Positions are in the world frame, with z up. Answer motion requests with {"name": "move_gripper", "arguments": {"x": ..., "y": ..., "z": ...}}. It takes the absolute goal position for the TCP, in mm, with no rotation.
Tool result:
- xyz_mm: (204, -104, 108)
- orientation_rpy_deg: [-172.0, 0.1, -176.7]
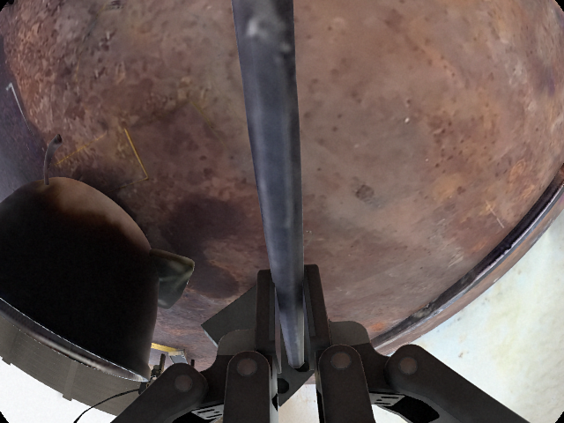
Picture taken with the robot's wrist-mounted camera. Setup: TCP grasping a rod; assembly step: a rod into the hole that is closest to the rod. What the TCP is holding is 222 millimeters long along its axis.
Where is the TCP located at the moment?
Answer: (204, -104, 108)
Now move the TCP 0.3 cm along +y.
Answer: {"name": "move_gripper", "arguments": {"x": 204, "y": -101, "z": 108}}
